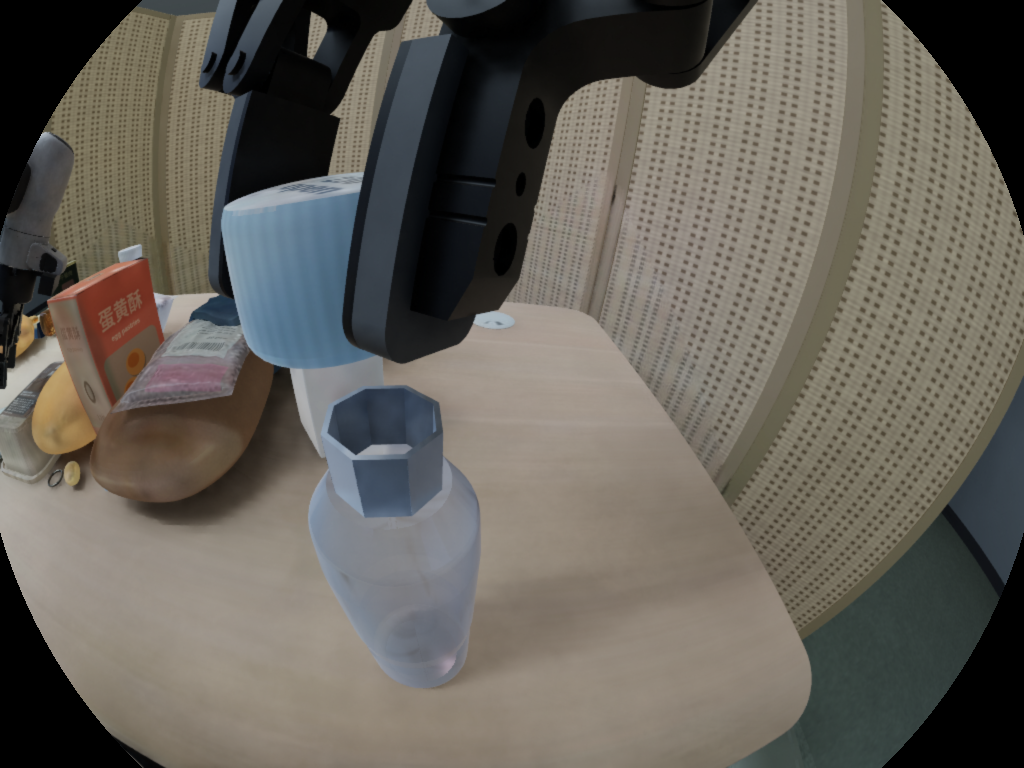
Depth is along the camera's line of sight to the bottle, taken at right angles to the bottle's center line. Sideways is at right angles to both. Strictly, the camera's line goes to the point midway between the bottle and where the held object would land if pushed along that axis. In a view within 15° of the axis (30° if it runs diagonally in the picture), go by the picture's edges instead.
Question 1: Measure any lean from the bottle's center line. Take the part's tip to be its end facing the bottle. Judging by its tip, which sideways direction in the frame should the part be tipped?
Left
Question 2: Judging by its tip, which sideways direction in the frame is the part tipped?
Right
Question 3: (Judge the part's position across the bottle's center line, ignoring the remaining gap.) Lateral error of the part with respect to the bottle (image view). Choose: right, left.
Left
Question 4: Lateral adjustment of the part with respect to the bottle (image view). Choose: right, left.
Right
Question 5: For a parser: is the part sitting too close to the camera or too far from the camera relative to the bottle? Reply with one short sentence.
It is too close to the camera.
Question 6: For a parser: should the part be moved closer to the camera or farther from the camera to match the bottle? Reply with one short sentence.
It should be moved farther from the camera.
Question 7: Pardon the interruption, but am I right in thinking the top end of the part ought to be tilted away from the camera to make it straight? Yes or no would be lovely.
Yes
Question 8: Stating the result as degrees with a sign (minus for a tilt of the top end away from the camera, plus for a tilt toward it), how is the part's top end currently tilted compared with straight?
+5°
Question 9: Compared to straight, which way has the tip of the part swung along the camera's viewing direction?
Away from the camera
